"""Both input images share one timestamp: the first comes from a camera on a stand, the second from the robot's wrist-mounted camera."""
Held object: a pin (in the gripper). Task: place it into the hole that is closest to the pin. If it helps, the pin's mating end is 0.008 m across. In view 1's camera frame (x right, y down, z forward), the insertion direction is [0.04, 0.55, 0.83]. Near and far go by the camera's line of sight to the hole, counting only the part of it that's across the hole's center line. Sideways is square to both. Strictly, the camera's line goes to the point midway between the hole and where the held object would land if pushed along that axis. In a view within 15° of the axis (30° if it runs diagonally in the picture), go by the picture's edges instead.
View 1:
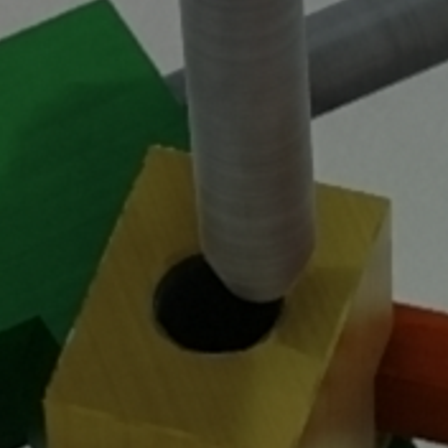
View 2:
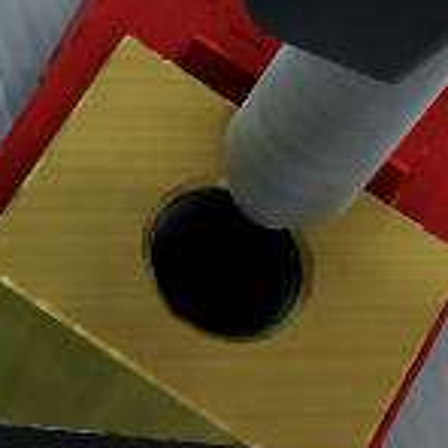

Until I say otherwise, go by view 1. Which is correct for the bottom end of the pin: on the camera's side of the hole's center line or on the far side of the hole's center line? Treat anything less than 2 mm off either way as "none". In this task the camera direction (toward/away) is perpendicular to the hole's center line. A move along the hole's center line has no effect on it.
none
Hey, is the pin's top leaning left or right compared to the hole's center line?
left
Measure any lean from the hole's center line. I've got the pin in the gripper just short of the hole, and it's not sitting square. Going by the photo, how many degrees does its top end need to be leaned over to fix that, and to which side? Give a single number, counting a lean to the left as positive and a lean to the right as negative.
-2°
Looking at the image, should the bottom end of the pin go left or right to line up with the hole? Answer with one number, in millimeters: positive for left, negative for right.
3.1
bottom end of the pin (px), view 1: (261, 274)
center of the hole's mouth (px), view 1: (217, 298)
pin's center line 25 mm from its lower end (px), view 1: (243, 32)
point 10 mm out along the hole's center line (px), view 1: (213, 208)
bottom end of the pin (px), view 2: (271, 188)
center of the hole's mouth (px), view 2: (227, 259)
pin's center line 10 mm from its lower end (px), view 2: (327, 112)
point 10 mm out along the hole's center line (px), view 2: (284, 183)
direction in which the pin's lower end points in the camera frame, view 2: [-0.27, 0.53, 0.80]
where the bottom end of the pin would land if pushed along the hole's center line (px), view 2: (251, 215)
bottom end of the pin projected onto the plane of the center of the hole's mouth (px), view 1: (262, 307)
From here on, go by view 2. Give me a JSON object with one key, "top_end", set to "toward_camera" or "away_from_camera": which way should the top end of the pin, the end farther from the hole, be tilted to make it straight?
{"top_end": "away_from_camera"}
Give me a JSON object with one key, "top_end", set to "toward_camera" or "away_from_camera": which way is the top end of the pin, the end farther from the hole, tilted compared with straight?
{"top_end": "toward_camera"}
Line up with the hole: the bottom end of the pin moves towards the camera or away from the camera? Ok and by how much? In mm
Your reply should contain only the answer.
towards, 3.2 mm
